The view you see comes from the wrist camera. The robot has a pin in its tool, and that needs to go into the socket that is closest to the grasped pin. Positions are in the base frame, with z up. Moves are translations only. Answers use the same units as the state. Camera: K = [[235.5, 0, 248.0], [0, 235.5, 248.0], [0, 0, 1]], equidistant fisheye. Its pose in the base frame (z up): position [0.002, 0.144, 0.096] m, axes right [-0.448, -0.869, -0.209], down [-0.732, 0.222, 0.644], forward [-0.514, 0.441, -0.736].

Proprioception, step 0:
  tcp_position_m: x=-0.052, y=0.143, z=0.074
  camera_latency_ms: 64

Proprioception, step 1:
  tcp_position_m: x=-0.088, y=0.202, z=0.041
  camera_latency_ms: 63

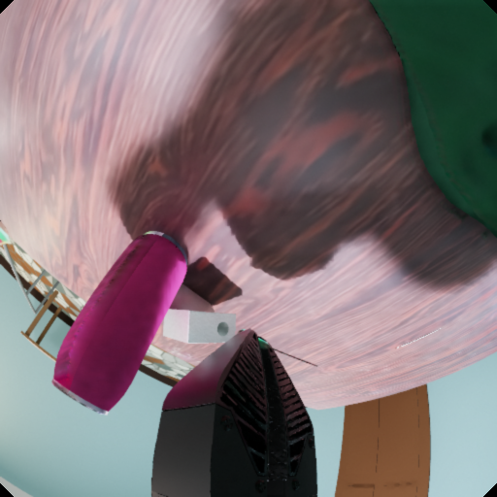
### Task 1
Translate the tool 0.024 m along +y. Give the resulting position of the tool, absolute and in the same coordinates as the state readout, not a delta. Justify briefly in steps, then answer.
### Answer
Now at x=-0.088, y=0.202, z=0.041
Move by x=0.000, y=0.024, z=0.000
x: -0.088 + 0.000 = -0.088
y: 0.202 + 0.024 = 0.226
z: 0.041 + 0.000 = 0.041
Final answer: x=-0.088, y=0.226, z=0.041
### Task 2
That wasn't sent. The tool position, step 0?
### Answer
x=-0.052, y=0.143, z=0.074
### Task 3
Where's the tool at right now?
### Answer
x=-0.088, y=0.202, z=0.041
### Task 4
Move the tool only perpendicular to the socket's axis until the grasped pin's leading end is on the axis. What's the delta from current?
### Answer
x=-0.003, y=-0.002, z=-0.004
